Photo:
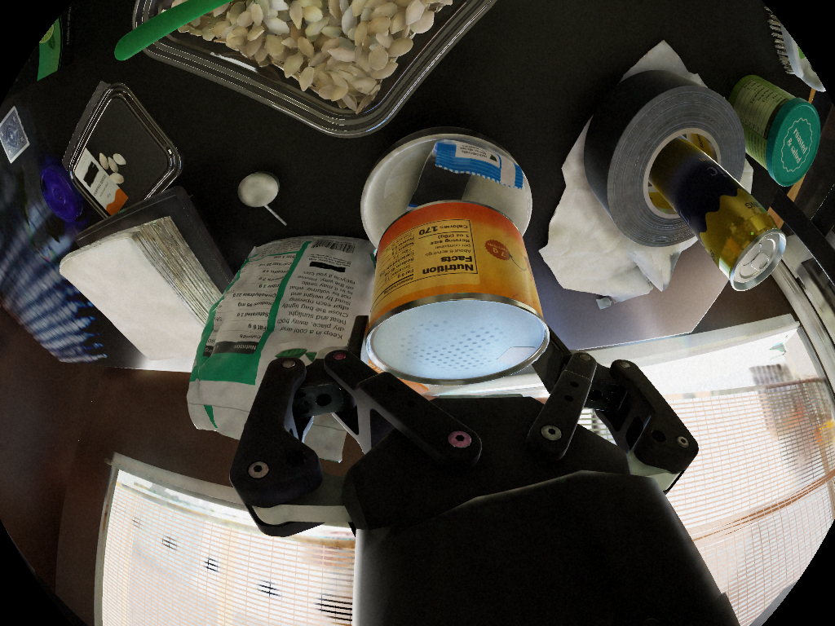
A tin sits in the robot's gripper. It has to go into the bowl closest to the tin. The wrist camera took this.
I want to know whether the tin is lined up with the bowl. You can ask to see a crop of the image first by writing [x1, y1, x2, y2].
[290, 80, 630, 420]
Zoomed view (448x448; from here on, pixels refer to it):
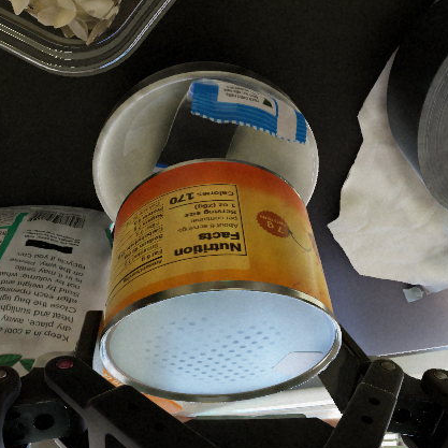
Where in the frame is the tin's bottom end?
(212, 235)
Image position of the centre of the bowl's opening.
(207, 179)
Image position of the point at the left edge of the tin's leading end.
(117, 245)
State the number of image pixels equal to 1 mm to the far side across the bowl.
1.6
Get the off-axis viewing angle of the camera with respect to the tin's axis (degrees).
47
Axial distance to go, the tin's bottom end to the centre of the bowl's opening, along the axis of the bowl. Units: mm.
42.6 mm
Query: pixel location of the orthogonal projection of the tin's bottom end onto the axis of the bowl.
(213, 235)
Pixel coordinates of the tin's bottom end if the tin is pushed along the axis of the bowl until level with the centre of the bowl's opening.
(206, 179)
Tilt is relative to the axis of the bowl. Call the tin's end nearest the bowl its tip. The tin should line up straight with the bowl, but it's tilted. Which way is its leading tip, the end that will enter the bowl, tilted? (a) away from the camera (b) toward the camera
b
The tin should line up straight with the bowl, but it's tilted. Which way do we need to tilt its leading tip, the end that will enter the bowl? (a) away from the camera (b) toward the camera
a
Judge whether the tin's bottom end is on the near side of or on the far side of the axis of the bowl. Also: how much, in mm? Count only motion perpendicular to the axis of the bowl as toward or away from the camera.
0.1 mm to the far side
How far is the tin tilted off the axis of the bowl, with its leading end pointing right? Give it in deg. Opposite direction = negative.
+1
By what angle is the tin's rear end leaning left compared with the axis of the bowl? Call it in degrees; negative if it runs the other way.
+1
